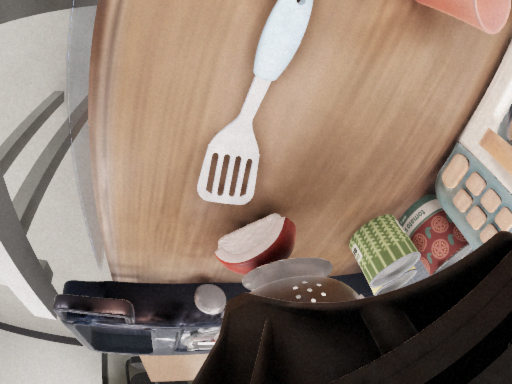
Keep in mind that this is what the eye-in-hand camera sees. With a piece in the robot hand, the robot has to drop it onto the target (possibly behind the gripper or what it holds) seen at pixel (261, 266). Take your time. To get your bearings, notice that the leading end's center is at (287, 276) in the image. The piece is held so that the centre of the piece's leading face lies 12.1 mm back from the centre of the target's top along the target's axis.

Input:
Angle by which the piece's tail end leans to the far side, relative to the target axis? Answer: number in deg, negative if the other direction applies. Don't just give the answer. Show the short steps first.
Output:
If it were straight, the piece would be seen about 66° from end-on
It's seen about 69° from end-on
Its tail end leans 69 - 66 = 3° to the far side, so its leading end points to the near side
So: 3
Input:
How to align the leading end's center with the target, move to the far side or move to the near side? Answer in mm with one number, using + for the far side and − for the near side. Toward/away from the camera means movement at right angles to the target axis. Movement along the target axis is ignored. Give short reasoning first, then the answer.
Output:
Leading end at (287, 276), target at (261, 266)
Gap along the axis ≈ 12.1 mm
Pushed straight on, it lands at (282, 261)
Its miss has a component of 2.5 px to the far side
Scale that way ≈ 0.68 px/mm
Offset = 2.5 / 0.68 = 3.7 mm
So: -3.7
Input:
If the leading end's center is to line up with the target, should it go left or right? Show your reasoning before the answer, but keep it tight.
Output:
Leading end at (287, 276), target at (261, 266)
Gap along the axis ≈ 12.1 mm
Pushed straight on, it lands at (282, 261)
Its miss has a component of 21.6 px right
Scale that way ≈ 1.48 px/mm
Offset = 21.6 / 1.48 = 14.6 mm
So: Left
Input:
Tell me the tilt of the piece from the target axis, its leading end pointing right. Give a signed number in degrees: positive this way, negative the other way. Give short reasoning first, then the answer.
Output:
Leading end at (287, 276)
10 mm back along its center line: (290, 290)
If it were straight, that would be at (292, 289)
The difference has a component of 2.2 px left
At about 1.56 px/mm, that's 2.2 / 1.56 = 1.4 mm
Its tail end leans asin(1.4 / 10) = 8° that way, so its leading end points right
So: 8
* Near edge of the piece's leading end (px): (283, 258)
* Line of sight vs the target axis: 62 degrees
